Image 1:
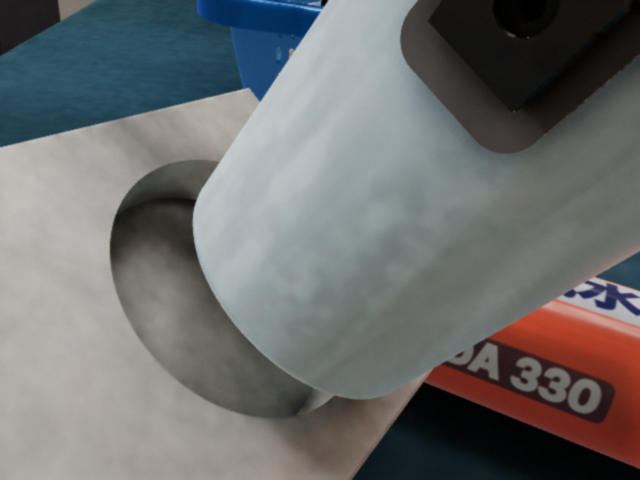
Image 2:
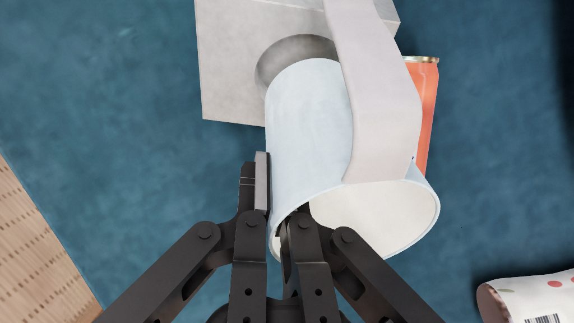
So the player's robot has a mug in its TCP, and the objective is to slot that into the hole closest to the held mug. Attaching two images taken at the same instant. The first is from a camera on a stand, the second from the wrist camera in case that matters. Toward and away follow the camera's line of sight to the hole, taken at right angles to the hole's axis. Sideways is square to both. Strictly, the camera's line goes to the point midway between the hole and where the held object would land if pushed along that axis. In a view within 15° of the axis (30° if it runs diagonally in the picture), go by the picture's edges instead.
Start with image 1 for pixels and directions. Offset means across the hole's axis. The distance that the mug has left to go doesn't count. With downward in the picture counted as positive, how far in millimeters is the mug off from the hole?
+8.8 mm

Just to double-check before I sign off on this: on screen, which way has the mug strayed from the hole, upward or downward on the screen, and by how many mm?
Downward, 8.8 mm

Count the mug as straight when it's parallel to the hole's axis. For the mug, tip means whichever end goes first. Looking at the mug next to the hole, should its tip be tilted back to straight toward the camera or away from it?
Its tip should be tilted back away from the camera.

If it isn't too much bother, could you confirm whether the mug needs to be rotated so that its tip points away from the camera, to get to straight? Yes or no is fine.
Yes

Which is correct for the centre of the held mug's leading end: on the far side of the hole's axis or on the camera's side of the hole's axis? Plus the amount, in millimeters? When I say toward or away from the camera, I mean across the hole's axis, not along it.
far side, 5.6 mm
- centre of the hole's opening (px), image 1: (250, 276)
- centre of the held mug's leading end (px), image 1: (306, 279)
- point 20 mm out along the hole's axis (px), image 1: (300, 232)
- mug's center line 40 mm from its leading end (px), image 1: (430, 164)
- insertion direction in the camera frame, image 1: [-0.60, 0.51, 0.62]
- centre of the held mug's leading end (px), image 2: (310, 98)
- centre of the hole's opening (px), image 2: (304, 80)
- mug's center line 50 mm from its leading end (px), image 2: (327, 151)
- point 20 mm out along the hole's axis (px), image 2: (304, 99)
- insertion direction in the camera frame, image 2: [0.03, -0.77, 0.64]
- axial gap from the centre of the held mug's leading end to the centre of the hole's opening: 7.6 mm
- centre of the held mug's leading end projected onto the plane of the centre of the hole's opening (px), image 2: (310, 91)
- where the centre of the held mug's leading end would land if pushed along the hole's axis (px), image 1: (287, 294)
